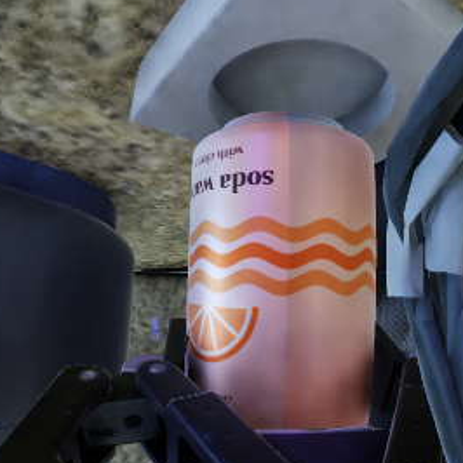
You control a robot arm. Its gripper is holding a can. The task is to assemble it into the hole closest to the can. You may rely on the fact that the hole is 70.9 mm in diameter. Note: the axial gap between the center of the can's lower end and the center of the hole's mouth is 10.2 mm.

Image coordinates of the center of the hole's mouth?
[301, 104]

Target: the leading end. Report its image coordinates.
[283, 133]

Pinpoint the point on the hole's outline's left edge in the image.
[208, 108]

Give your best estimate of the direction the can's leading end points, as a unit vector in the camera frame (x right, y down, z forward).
[0.03, -0.99, 0.13]

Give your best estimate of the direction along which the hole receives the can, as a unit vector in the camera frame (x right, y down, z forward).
[0.04, -0.94, 0.35]

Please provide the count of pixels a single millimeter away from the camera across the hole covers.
1.5

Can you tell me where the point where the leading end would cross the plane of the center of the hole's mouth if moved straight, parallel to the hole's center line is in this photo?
[282, 111]

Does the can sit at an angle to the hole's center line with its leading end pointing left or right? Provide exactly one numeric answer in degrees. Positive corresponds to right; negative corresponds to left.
1

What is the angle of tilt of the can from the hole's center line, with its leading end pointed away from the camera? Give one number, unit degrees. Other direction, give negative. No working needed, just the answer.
-13

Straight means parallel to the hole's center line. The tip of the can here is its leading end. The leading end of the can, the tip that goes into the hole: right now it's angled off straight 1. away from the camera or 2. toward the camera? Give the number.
2

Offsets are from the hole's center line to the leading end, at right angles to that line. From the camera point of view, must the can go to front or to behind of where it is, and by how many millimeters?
To front, 4.0 mm

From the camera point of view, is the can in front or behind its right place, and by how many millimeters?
Behind, 4.0 mm
